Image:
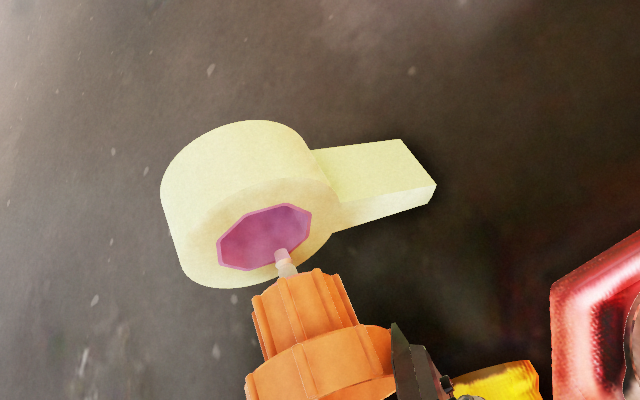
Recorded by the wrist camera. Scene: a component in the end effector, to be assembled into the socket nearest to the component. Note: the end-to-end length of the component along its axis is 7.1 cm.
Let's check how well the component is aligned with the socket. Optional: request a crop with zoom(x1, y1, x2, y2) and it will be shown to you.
zoom(120, 70, 450, 400)
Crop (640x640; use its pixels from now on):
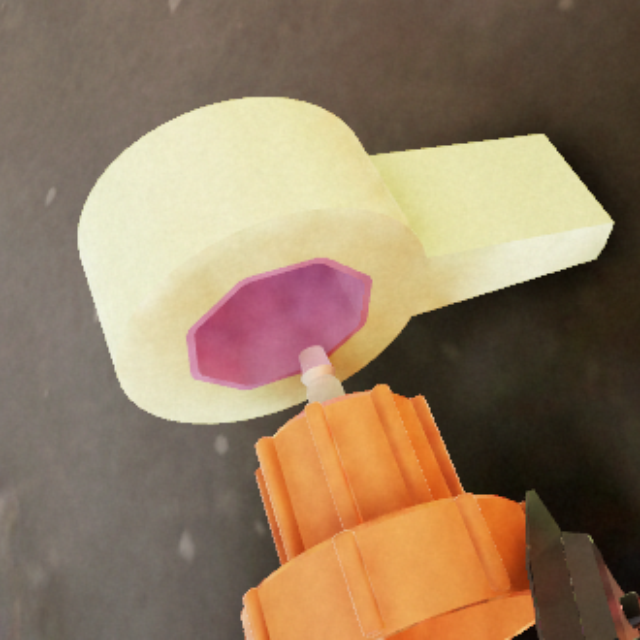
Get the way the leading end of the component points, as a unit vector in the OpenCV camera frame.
[-0.34, -0.77, 0.54]
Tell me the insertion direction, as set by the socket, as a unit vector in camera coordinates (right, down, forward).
[-0.41, -0.72, 0.56]
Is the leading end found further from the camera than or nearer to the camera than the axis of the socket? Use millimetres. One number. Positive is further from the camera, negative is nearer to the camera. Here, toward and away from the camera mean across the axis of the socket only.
8
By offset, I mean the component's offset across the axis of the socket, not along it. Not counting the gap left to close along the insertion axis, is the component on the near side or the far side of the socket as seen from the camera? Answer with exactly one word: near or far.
far
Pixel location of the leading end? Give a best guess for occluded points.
(311, 353)
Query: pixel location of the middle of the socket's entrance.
(282, 327)
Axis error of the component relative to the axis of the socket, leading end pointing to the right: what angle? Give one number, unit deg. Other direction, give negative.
5
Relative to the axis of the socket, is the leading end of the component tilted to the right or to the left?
Right
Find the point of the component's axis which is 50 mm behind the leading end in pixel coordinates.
(381, 554)
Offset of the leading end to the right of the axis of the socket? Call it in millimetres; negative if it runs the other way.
4
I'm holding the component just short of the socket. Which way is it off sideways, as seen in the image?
Right.
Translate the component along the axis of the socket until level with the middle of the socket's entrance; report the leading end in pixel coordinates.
(303, 337)
